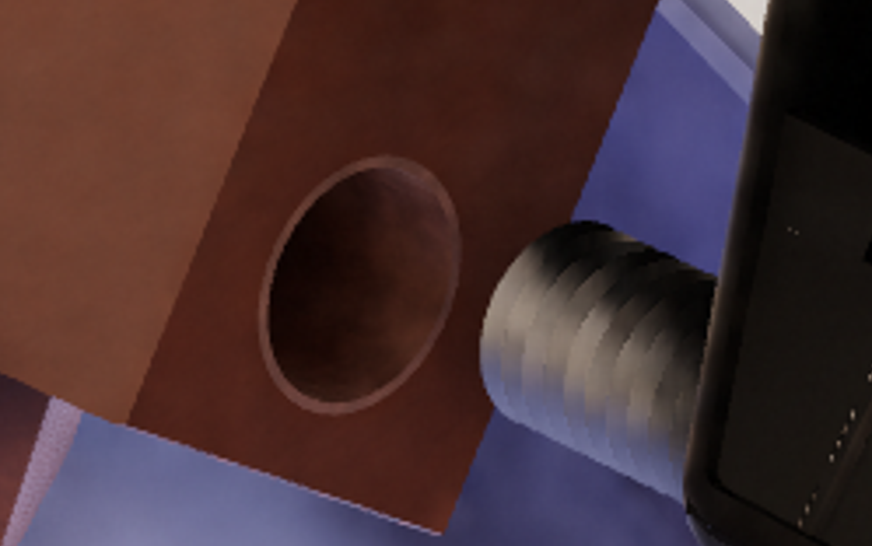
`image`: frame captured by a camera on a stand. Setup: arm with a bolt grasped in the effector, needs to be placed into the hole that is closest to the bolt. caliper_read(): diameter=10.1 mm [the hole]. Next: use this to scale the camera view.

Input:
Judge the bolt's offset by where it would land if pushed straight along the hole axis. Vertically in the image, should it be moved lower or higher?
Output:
Lower
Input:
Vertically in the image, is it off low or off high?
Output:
High
